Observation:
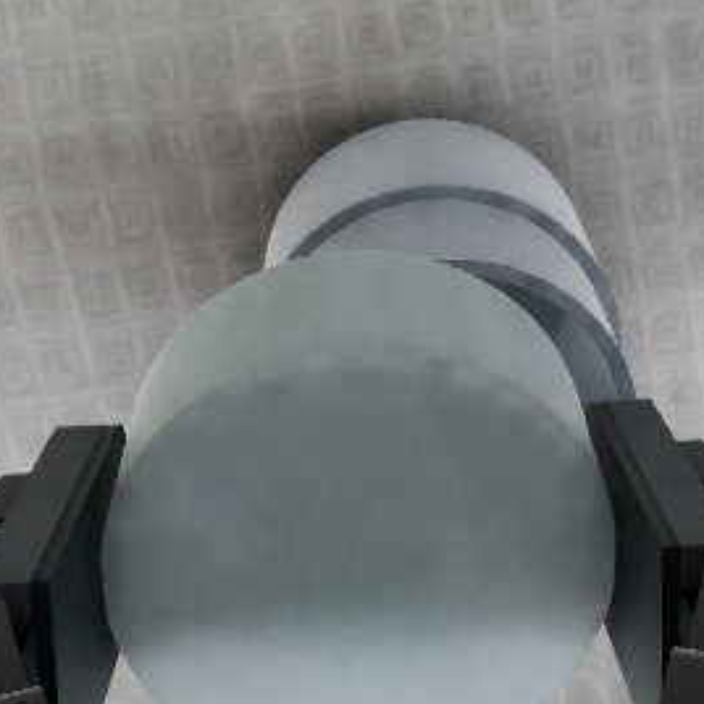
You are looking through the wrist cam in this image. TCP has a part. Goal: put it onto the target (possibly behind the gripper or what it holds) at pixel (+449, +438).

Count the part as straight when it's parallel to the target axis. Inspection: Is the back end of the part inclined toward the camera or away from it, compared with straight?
The back end is inclined 4.9° away from the camera.

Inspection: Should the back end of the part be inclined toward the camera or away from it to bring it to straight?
The back end should be inclined 4.9° toward the camera.

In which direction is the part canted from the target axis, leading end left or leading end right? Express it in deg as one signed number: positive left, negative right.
0.2

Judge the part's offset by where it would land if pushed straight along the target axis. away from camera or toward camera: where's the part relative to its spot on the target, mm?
toward camera, 0.8 mm

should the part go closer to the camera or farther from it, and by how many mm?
farther from the camera, 0.8 mm
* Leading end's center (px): (359,452)
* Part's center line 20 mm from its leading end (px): (362,567)
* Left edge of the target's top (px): (255,455)
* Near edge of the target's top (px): (438,258)
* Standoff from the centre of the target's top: 2.9 mm
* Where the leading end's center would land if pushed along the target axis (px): (359,439)
